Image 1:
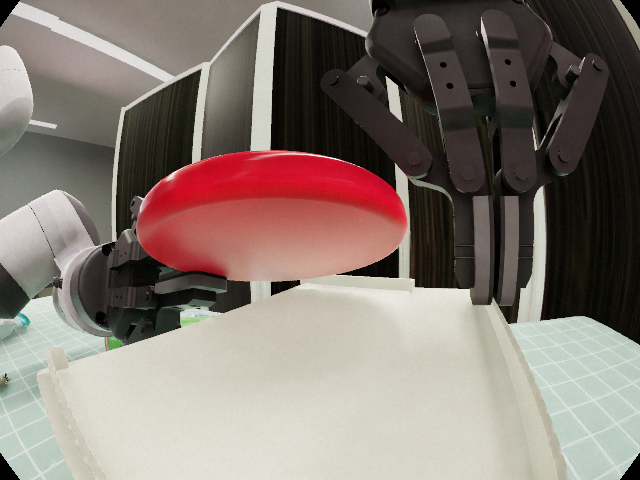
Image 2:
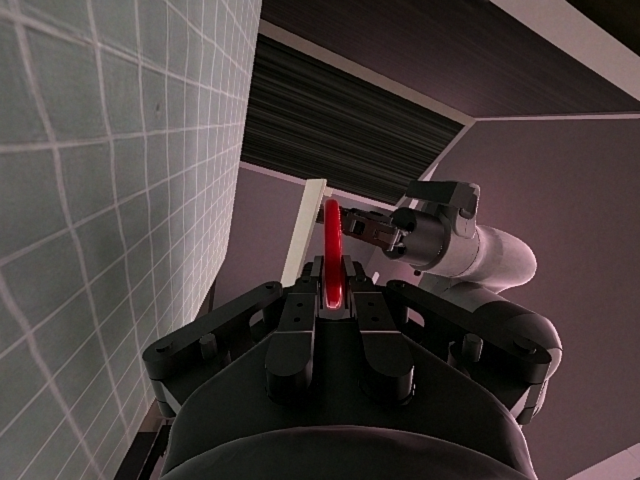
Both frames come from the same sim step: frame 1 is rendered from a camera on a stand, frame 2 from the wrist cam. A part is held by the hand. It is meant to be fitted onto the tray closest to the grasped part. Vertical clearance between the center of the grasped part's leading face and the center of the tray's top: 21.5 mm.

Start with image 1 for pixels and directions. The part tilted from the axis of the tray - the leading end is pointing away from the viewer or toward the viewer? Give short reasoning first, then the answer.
If it were straight, the part would be seen about 84° from end-on
It's seen about 106° from end-on
Its rear end leans 106 - 84 = 22° away from the viewer, so its leading end points toward the viewer
Answer: Toward

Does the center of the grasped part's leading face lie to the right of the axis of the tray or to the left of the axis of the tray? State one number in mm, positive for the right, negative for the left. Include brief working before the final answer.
Leading end at [272, 258], tray at [339, 336]
Gap along the axis ≈ 21.5 mm
Pushed straight on, it lands at [275, 314]
Its miss has a component of 61.5 px to the left
Scale that way ≈ 2.99 px/mm
Offset = 61.5 / 2.99 = 20.6 mm
Answer: -20.6

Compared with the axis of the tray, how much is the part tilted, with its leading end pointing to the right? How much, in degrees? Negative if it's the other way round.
1

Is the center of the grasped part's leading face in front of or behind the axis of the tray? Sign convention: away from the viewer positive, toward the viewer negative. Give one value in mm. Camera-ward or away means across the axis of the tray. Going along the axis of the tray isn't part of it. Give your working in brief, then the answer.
Image 1: leading end at [272, 258], tray at [339, 336]
Image 2: leading end at [325, 253], tray at [298, 247]
Let g be the gap along the axis, d the offset away from image 1's camera, and s the offset to the right in image 1
s ≈ -20.6 mm
In image 1 it looks 28.2 mm out along the axis: 0.92 g + 0.4 d + 0.06 s = 28.2
In image 2 it looks -0.1 mm across the axis (down is positive): -0.65 d - 0.76 s = -0.1
Solving: g = 21.5 mm, d = 24.2 mm
Answer: 24.2
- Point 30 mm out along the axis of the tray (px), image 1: [337, 234]
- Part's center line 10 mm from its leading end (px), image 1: [272, 232]
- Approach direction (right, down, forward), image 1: [0.03, 1.00, 0.04]
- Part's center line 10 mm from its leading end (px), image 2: [336, 253]
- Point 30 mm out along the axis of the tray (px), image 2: [324, 253]
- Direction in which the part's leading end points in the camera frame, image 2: [-1.00, 0.02, 0.05]
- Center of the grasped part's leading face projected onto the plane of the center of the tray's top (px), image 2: [303, 248]
